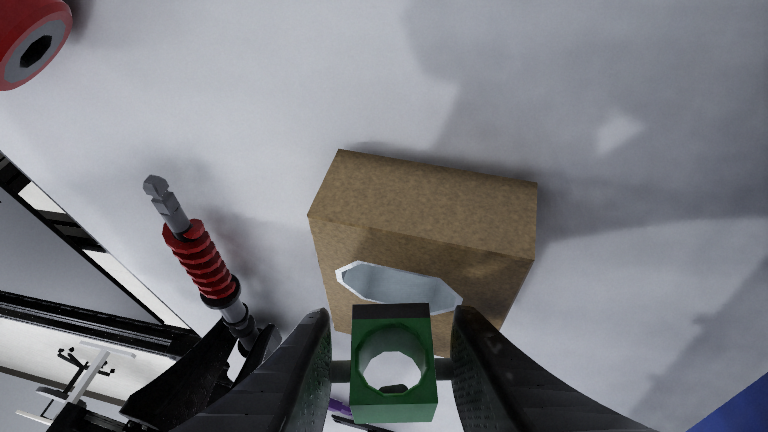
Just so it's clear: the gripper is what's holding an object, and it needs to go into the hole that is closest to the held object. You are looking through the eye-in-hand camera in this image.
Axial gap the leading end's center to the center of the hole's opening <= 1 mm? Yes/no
No
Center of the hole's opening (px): (397, 289)
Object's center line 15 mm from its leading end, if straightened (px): (377, 365)
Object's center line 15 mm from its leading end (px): (392, 367)
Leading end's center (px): (390, 317)

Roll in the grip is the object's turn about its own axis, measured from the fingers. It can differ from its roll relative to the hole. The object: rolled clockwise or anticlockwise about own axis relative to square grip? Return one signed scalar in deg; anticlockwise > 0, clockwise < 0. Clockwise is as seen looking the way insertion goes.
1
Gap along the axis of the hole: 10 mm
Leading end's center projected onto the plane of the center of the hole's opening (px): (398, 289)
